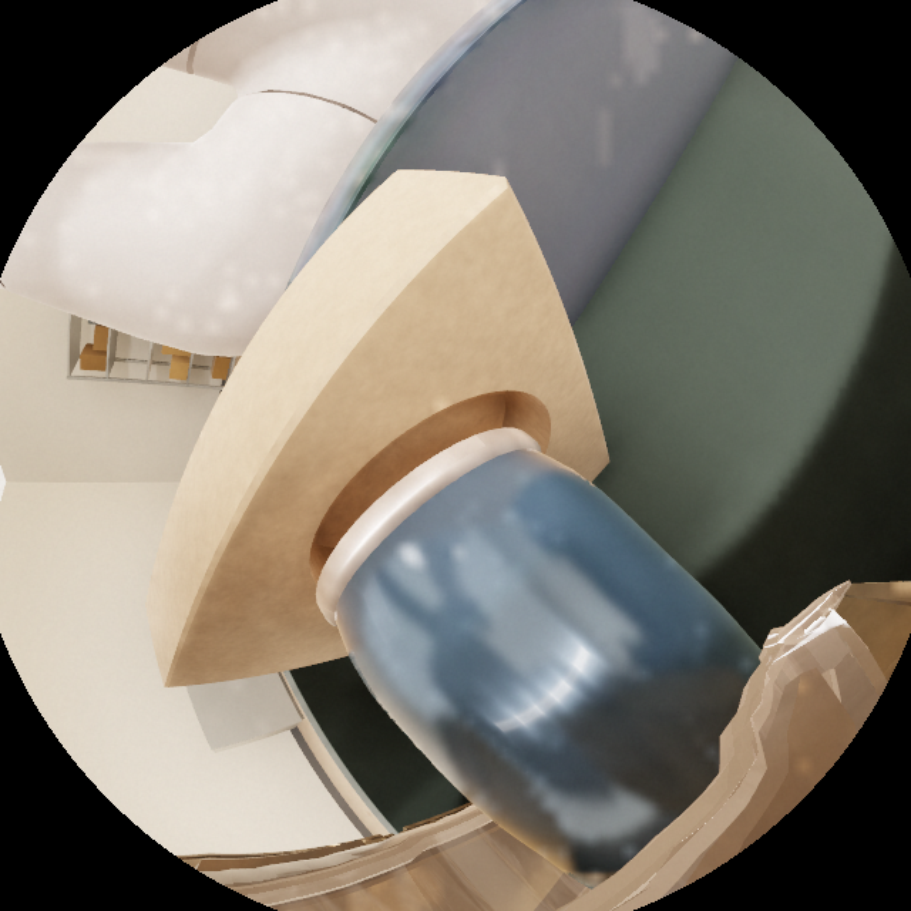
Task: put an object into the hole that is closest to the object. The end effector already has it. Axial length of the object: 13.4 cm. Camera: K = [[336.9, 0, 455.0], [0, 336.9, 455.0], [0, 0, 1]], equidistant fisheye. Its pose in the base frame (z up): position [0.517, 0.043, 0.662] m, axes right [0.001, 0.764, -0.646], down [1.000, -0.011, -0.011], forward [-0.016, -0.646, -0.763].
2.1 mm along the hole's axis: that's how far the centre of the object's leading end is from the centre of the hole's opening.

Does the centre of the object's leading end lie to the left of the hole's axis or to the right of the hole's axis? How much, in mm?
Left, 4.2 mm

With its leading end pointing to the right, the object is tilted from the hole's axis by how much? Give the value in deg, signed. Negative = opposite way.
-4

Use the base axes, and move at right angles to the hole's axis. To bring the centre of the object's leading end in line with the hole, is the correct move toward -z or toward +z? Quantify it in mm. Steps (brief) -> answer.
Move to the right ≈ 4.2 mm, along [-0.60, 0.50, -0.62]
Move further from the camera ≈ -0.2 mm, along [0.48, -0.40, -0.78]
z: 4.2 × -0.62 + -0.2 × -0.78 = -2.4 mm
Final answer: -z, 2.4 mm

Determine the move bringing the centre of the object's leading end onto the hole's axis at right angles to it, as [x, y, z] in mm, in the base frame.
[-2.6, 2.2, -2.4]

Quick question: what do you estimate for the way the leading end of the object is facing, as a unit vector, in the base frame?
[-0.63, -0.78, 0.08]

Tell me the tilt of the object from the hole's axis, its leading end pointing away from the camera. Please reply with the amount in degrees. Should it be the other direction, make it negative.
-3

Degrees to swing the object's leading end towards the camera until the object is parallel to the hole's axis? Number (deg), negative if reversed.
-3

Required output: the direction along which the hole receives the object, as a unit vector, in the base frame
[-0.64, -0.77, 0.00]

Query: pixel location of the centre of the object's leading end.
(435, 535)

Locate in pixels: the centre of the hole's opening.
(446, 514)

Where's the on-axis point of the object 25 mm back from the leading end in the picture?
(526, 633)

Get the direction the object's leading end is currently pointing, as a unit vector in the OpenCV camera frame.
[-0.64, -0.62, 0.45]

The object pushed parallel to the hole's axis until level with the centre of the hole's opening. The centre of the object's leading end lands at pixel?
(429, 528)

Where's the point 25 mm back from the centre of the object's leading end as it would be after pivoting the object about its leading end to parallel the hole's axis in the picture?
(519, 639)
